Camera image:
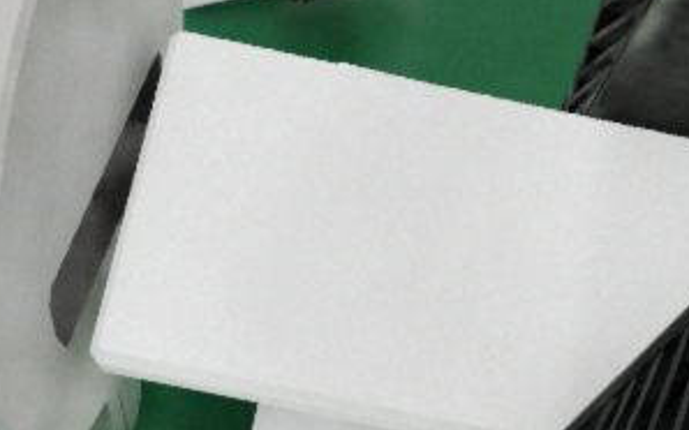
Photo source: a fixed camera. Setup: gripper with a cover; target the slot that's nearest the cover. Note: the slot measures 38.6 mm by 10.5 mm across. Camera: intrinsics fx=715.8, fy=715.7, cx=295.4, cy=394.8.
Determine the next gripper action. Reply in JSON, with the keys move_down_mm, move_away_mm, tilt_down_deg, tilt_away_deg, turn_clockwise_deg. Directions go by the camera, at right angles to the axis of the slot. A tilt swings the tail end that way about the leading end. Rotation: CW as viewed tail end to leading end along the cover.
{"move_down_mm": -0.5, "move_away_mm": 0.7, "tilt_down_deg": 1, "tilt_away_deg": 1, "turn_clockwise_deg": 21}
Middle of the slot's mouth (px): (114, 190)
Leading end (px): (137, 201)
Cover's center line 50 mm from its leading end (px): (587, 294)
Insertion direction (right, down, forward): [-0.97, -0.22, -0.05]
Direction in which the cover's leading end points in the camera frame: [-0.98, -0.20, -0.02]
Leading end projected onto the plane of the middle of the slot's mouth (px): (112, 195)
